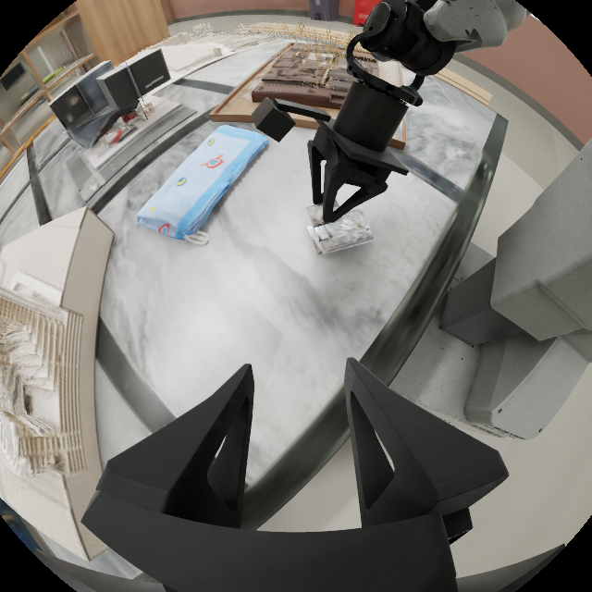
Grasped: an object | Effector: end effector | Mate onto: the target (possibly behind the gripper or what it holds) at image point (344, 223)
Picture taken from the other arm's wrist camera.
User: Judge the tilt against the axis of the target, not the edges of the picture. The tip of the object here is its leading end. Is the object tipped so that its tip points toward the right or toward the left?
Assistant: Its tip points toward the right.

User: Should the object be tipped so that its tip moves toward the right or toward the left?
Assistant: Its tip should move toward the left.

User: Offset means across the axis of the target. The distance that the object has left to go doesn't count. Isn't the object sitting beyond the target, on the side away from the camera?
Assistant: No

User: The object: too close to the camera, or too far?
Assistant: Too close

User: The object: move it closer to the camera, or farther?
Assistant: Farther

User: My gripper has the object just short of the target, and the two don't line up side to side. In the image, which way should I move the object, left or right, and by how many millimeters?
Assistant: Right, 25 mm

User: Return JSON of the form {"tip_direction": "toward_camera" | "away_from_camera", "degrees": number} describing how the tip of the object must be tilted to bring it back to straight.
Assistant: {"tip_direction": "away_from_camera", "degrees": 7}
